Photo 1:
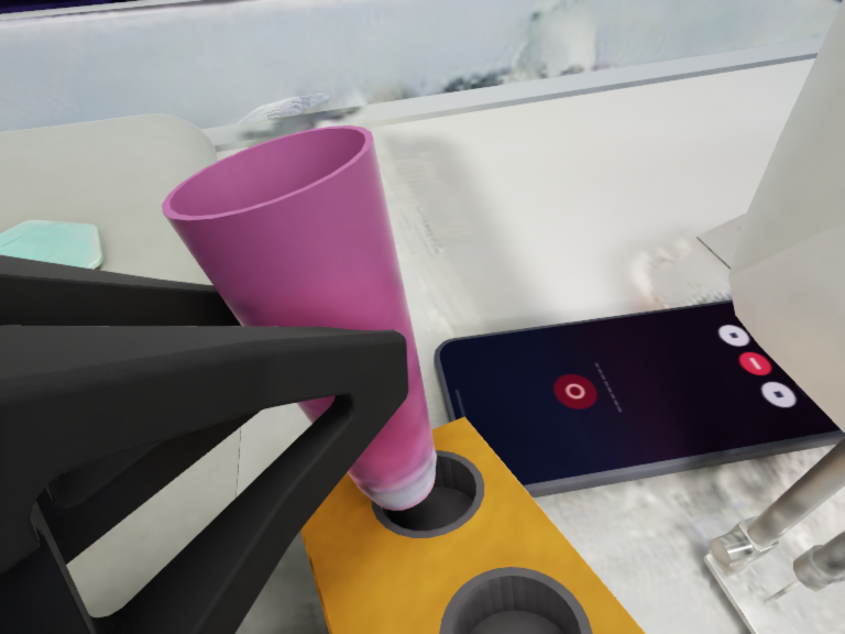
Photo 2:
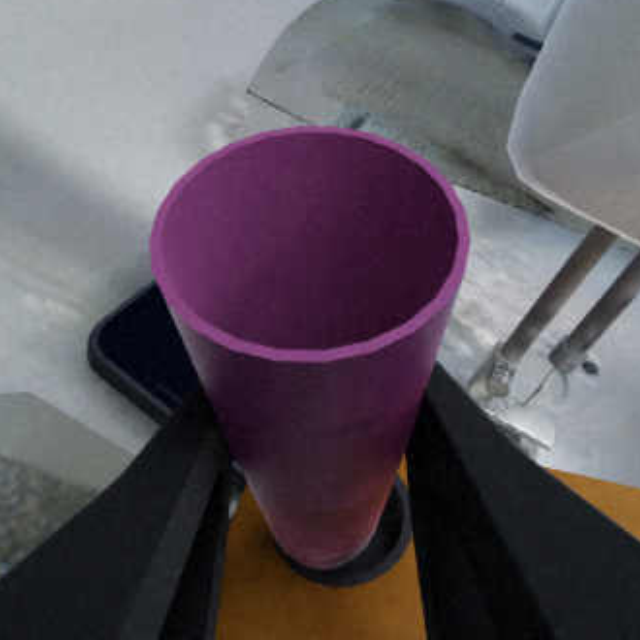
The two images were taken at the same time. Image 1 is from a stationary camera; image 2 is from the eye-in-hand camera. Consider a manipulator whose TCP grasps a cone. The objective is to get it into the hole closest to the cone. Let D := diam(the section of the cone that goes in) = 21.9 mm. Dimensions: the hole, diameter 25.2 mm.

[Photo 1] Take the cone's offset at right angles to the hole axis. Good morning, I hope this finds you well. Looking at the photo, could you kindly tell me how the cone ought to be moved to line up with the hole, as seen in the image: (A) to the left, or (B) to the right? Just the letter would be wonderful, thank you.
B
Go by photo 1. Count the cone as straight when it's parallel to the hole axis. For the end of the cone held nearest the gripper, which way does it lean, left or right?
left
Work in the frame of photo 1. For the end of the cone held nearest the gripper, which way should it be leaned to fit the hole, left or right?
right
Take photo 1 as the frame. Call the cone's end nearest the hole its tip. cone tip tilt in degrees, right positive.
7
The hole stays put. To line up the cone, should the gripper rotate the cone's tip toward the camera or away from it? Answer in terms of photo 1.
Rotate the tip 6° toward the camera.
